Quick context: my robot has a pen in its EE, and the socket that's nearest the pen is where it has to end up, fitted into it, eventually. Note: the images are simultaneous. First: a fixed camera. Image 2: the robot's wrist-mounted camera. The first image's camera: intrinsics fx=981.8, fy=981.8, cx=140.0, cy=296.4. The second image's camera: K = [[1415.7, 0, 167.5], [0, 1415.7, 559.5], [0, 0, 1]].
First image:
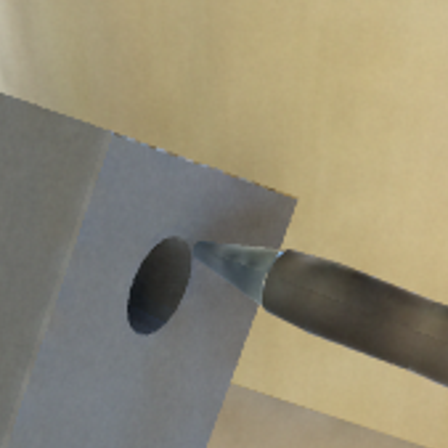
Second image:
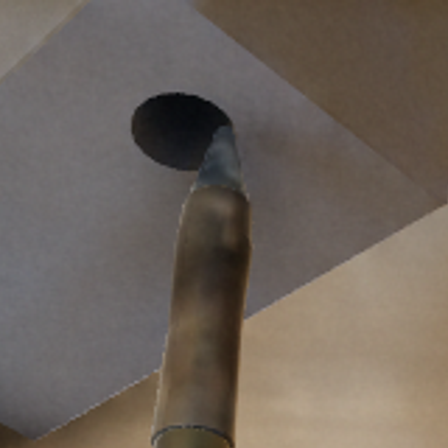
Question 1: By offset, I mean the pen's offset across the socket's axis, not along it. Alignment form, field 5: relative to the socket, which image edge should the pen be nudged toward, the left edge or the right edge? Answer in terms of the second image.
Left edge
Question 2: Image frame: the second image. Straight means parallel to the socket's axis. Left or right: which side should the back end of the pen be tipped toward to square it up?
Left
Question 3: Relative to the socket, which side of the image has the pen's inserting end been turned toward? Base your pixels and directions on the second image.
Left
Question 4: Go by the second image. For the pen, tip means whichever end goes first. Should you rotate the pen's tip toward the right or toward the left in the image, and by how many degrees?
Toward the right, 4°
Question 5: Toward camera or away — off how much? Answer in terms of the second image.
4.3 mm toward the camera.
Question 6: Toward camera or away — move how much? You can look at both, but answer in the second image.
4.3 mm away from the camera.
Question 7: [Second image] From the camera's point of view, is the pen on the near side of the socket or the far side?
The near side.
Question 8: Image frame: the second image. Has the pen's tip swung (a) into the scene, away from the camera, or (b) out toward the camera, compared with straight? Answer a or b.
b
